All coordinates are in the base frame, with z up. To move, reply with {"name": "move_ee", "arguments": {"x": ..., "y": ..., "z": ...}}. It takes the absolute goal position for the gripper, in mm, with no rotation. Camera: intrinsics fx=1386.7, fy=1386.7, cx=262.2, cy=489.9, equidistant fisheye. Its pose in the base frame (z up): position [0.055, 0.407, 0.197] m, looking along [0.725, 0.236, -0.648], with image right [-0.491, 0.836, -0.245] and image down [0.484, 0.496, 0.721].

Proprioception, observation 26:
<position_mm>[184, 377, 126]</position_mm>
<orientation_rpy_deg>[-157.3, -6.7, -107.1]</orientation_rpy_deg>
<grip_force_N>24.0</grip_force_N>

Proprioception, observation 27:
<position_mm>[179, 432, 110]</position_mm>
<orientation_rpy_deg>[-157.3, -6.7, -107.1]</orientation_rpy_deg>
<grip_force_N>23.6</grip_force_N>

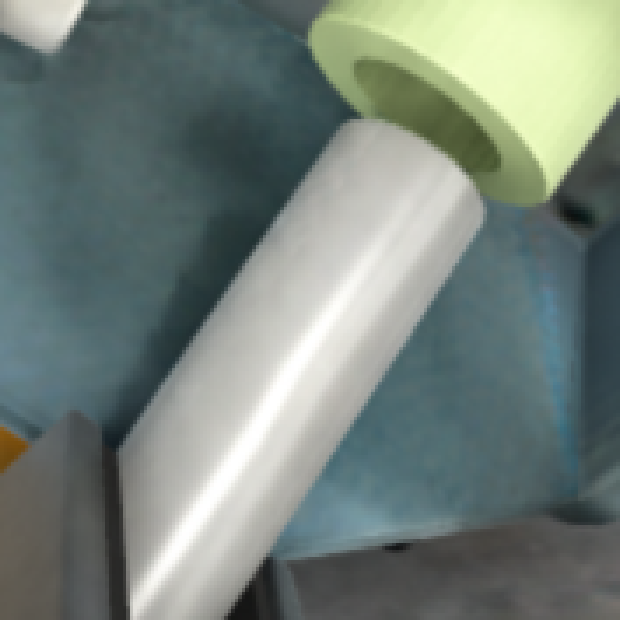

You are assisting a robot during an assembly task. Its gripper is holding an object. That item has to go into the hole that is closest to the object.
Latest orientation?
[-157.3, -6.7, -107.1]
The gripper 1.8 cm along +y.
{"name": "move_ee", "arguments": {"x": 179, "y": 450, "z": 110}}
